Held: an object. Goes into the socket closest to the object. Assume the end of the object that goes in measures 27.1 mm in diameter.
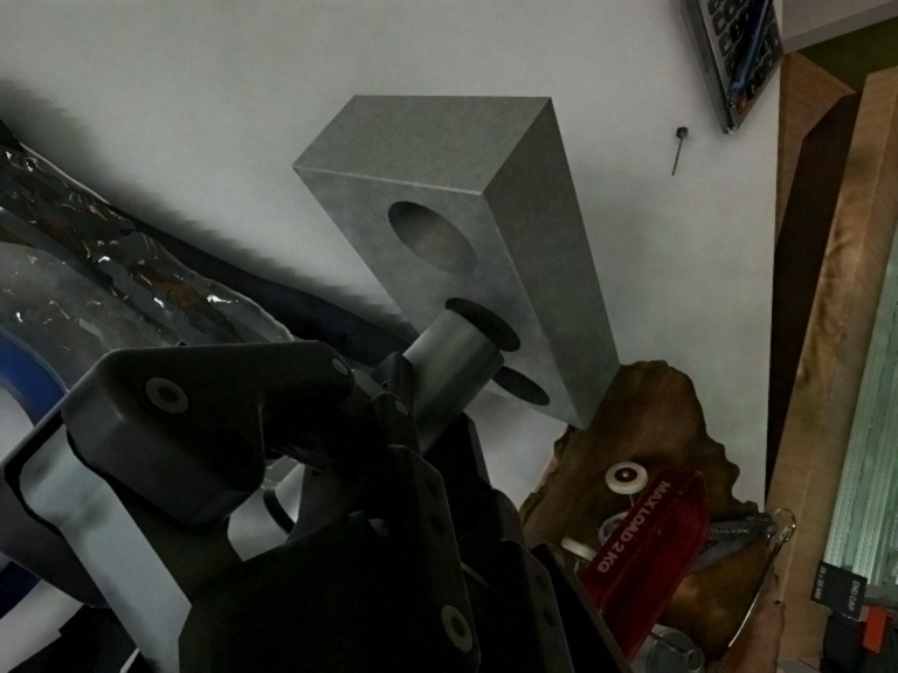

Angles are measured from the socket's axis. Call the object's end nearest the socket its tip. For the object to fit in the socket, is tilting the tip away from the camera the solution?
Yes

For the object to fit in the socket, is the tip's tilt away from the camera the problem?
No

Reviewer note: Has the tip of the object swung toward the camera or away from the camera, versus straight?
The tip has swung 10° toward the camera.

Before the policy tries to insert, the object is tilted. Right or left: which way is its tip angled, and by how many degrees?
Right, 9 degrees

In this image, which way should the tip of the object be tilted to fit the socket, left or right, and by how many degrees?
Left, 9 degrees
